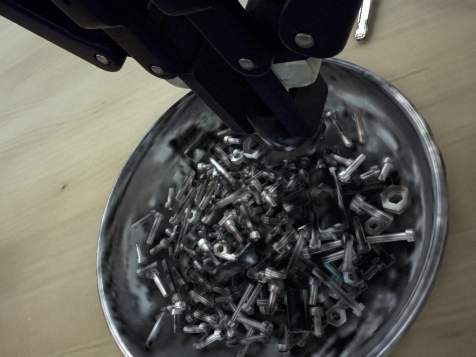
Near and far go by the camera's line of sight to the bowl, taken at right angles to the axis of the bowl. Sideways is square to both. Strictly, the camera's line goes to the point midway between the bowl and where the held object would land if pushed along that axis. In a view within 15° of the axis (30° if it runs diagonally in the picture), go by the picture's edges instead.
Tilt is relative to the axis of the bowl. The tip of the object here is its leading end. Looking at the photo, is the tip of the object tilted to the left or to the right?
To the left.

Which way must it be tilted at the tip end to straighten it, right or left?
right

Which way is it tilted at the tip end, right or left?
left

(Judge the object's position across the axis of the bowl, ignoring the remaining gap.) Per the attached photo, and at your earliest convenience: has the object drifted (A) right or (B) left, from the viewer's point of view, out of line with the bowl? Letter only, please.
A

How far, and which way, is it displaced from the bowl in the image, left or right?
34 mm right

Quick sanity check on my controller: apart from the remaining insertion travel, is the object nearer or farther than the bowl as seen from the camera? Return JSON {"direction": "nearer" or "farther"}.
{"direction": "farther"}

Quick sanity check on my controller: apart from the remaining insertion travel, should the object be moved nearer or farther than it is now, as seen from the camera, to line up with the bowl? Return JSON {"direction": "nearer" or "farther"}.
{"direction": "nearer"}
